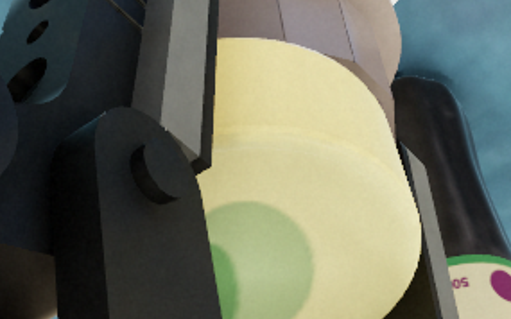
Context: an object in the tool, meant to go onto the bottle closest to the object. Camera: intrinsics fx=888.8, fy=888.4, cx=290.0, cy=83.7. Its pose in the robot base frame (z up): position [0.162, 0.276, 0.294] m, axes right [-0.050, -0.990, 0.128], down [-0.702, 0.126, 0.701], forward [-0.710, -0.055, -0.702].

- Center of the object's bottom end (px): (232, 164)
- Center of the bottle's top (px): (265, 144)
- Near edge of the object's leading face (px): (213, 33)
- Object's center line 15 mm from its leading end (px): (243, 254)
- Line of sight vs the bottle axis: 49.0°
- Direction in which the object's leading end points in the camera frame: [-0.13, -0.61, 0.79]
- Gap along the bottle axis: 0.27 cm
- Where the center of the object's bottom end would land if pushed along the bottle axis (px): (231, 148)

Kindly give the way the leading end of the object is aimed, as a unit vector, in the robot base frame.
[-0.13, 0.01, -0.99]

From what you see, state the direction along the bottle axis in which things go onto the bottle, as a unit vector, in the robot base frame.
[0.00, 0.00, -1.00]

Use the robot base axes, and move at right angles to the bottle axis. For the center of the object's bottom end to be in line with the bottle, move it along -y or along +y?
-y

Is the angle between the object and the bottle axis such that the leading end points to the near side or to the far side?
Far side

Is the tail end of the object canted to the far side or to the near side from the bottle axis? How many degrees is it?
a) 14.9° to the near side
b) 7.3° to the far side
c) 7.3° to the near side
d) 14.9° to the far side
c

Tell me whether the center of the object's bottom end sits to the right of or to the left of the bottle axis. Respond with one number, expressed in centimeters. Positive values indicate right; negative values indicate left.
-0.45

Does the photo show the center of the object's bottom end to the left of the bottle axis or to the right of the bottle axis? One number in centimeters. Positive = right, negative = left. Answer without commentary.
-0.45

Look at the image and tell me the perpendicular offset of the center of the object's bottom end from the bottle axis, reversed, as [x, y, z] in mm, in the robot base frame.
[-0.2, -4.5, 0.0]
